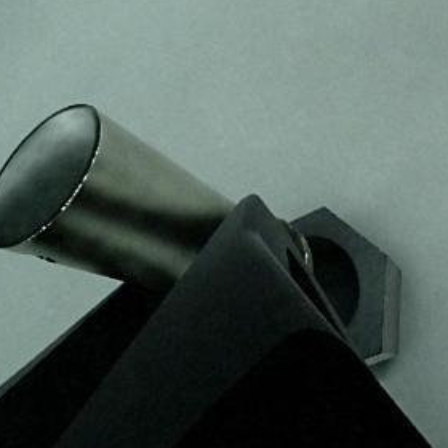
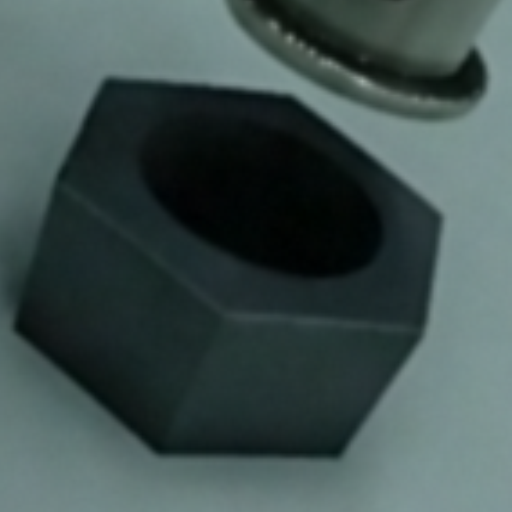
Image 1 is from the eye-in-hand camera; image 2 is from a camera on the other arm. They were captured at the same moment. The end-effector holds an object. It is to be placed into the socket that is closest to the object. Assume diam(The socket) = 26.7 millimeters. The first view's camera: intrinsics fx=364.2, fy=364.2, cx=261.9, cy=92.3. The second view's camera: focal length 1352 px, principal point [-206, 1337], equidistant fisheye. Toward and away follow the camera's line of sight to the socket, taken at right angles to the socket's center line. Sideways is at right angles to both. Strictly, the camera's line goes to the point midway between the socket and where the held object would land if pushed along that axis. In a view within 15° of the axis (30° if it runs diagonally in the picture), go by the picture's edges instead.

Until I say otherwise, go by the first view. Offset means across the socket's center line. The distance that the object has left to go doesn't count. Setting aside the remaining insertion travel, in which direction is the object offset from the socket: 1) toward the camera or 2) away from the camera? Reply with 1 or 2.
2
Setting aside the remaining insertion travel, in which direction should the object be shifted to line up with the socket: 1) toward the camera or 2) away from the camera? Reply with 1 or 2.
1
